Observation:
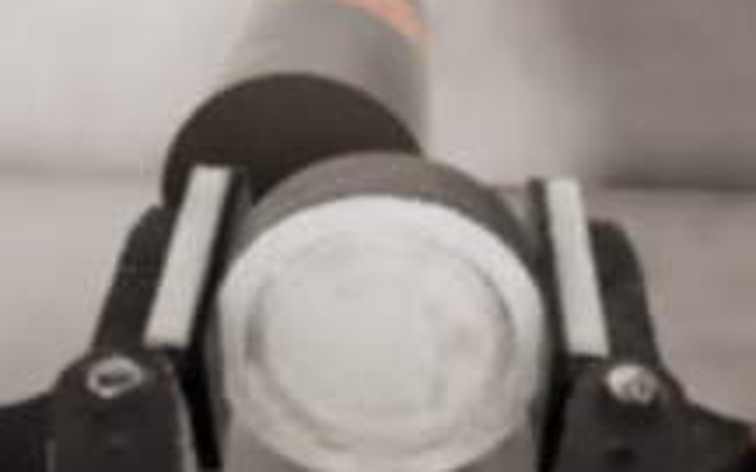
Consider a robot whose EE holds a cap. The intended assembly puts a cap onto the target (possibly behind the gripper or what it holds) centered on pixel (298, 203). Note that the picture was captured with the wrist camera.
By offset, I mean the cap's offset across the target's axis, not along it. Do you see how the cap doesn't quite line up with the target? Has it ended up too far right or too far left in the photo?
It's ended up too far right.
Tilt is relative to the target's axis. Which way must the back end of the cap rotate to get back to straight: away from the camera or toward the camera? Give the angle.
Toward the camera, 3°
